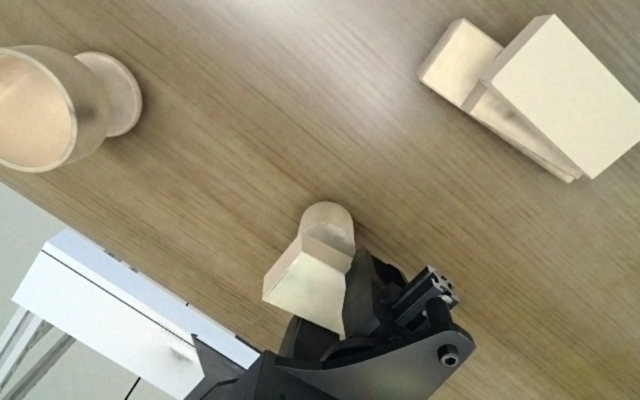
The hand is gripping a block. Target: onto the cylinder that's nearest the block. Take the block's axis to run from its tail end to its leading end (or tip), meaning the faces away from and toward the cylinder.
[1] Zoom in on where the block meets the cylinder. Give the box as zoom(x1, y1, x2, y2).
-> zoom(170, 140, 430, 400)
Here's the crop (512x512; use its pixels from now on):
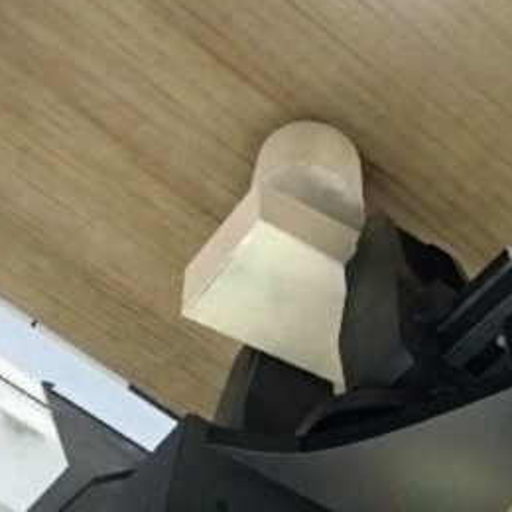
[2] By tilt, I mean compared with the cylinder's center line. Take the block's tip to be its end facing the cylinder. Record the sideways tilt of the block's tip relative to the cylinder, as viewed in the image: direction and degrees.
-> Left, 6.4°
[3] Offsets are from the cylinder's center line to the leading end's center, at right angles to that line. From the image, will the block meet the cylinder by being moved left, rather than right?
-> Yes
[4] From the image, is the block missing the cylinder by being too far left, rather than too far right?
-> No
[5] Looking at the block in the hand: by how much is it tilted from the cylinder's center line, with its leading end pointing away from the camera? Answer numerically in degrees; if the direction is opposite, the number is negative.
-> -9.1
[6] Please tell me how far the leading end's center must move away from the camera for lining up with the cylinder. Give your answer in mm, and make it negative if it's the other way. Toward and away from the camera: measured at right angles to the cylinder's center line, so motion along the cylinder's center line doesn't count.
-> -7.0
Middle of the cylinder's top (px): (305, 218)
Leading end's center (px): (331, 281)
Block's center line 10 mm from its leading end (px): (336, 312)
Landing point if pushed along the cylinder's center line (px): (332, 244)
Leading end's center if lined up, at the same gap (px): (302, 253)
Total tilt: 11.1°
